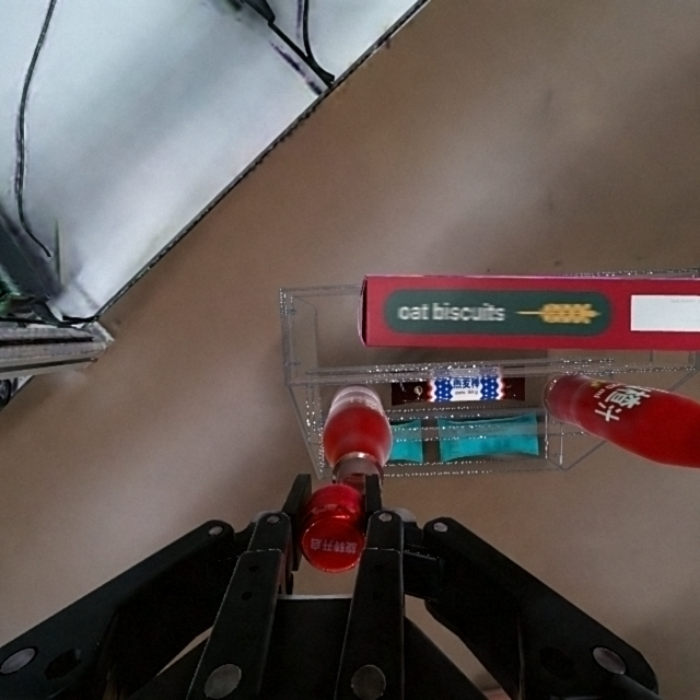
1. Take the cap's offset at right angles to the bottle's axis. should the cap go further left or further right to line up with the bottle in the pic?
further right

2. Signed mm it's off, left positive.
10.0 mm

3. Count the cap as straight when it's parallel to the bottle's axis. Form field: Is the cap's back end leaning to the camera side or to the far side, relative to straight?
The back end leans 6° to the far side.

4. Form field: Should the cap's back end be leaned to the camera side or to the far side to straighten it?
The back end should be leaned 6° to the camera side.

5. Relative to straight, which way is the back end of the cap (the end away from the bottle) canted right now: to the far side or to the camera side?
Far side
